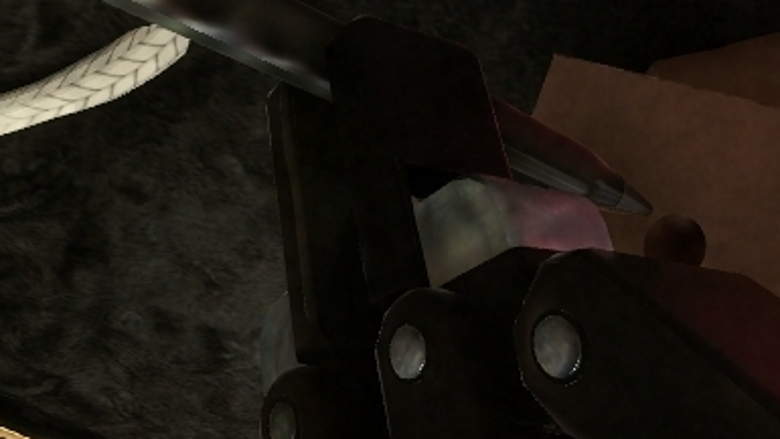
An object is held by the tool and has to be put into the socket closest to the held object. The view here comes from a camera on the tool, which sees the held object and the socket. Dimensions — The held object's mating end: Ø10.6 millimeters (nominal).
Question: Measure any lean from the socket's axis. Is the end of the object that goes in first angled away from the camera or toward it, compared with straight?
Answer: toward
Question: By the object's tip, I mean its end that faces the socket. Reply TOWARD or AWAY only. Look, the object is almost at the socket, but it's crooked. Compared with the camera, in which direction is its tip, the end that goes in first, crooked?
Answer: TOWARD
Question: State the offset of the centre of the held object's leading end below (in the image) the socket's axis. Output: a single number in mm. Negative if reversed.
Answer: -3.9
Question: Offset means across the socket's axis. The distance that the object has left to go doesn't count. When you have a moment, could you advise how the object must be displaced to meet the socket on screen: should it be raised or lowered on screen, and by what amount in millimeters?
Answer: Lowered, 3.9 mm
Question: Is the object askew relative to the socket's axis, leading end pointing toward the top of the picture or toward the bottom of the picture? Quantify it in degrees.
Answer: 0°
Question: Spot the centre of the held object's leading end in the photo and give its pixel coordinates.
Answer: [648, 210]
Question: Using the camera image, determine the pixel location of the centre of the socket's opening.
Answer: [674, 246]
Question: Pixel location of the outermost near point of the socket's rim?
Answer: [703, 260]
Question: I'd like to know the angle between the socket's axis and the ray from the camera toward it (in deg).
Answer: 24
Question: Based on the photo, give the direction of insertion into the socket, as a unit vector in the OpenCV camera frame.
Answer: [0.54, 0.30, 0.78]
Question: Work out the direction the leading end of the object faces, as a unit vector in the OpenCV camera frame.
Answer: [0.74, 0.38, 0.56]
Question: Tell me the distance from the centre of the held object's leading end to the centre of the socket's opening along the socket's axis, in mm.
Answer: 15.7
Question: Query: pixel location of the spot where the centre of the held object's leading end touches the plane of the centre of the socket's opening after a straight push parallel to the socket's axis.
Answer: [684, 227]
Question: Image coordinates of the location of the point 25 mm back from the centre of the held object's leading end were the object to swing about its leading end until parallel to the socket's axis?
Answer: [578, 176]
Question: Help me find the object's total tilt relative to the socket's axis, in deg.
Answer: 18
